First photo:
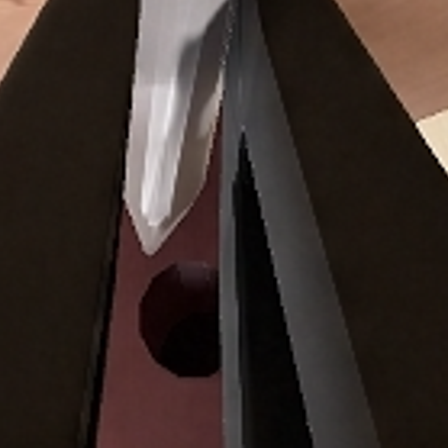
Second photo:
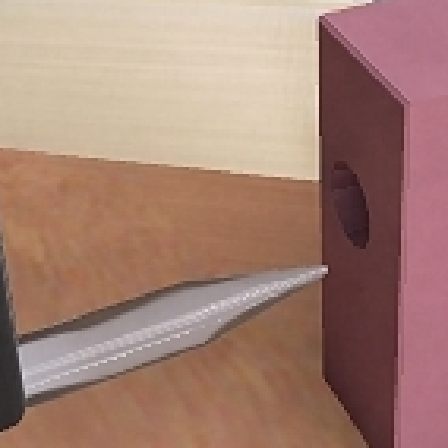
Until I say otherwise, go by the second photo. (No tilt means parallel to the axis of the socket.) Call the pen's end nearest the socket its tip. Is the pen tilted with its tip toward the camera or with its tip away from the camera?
It's tilted 14° with its tip toward the camera.
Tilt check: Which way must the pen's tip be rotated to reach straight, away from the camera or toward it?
The tip must be rotated 14° away from the camera.
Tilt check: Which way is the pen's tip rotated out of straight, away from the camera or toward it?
The tip is rotated 14° toward the camera.
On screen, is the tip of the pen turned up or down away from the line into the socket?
up
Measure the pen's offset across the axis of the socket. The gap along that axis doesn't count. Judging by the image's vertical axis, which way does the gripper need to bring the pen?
Up
